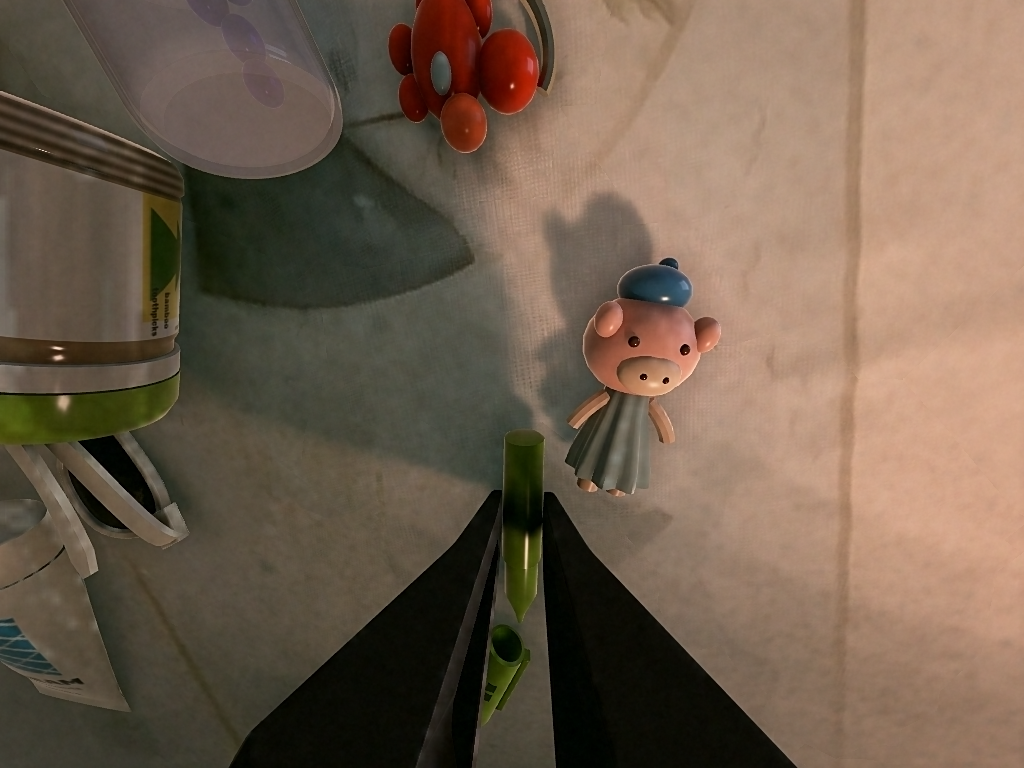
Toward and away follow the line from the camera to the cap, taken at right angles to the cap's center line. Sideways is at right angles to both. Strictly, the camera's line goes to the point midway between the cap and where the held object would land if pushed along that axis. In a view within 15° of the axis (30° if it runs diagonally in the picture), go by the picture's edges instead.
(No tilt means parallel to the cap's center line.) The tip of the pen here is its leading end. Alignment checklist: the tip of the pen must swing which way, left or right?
left
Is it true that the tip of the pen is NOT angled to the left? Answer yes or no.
yes
